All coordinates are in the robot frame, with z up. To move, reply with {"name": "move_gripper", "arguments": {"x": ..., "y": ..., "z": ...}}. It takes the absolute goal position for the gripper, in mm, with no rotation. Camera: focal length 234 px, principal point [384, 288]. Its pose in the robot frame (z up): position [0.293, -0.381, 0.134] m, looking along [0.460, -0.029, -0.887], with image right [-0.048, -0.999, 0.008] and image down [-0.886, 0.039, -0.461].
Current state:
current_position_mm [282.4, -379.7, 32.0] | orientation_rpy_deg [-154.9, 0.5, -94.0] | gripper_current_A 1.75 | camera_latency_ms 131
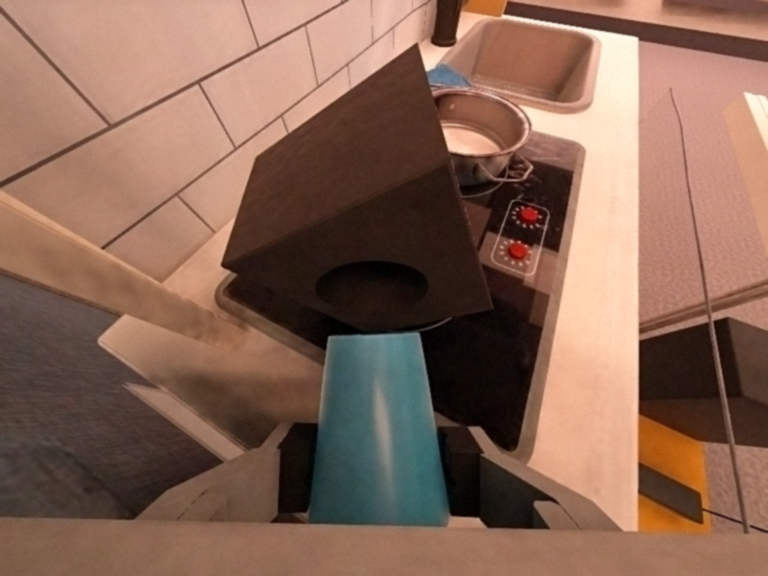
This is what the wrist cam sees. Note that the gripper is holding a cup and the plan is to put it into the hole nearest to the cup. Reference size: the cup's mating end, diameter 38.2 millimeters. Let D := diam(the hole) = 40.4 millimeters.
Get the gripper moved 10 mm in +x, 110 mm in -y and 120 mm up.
{"name": "move_gripper", "arguments": {"x": 292.4, "y": -489.7, "z": 152.0}}

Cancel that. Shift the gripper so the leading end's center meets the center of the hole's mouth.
{"name": "move_gripper", "arguments": {"x": 296.7, "y": -379.7, "z": 36.6}}

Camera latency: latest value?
131 ms
